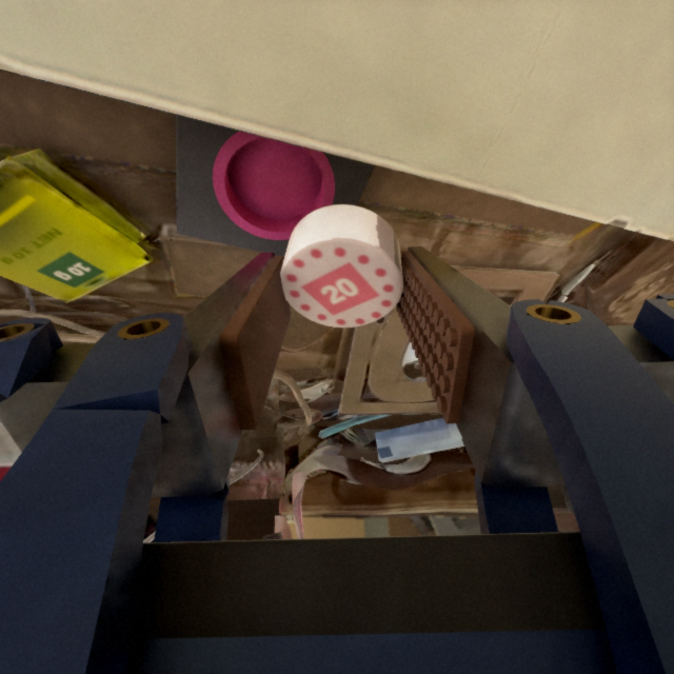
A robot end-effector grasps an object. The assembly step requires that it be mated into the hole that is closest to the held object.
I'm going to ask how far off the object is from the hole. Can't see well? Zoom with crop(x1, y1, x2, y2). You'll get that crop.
crop(150, 90, 470, 410)
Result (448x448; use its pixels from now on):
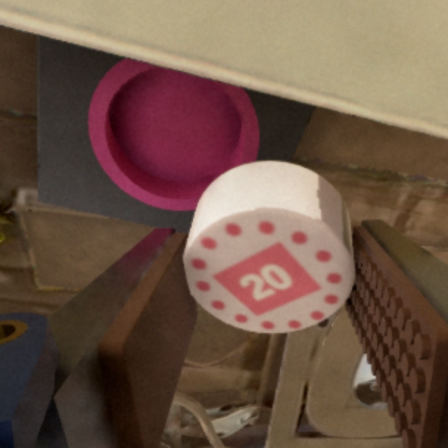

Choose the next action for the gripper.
Tilt the object's rear end 10° right, pivoting on its leading end. Shift the object 21.0 mm left and 2.1 mm towards the camera. Then slide it straight in.

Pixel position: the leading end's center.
[271, 232]

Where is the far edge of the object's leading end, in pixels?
[271, 288]

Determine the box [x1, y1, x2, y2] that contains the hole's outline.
[105, 67, 244, 199]

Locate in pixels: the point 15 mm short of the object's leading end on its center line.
[267, 279]

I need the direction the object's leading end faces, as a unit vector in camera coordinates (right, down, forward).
[0.07, -0.79, 0.61]

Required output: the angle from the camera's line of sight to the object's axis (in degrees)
38°

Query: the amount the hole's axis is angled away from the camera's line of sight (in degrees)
29°

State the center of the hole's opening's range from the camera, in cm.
13.5 cm

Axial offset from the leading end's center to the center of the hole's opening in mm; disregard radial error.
37.4 mm

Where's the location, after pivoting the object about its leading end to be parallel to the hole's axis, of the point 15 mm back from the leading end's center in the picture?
[280, 280]

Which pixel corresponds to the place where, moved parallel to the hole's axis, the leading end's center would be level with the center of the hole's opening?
[255, 143]

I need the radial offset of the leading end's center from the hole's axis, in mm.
21.1 mm
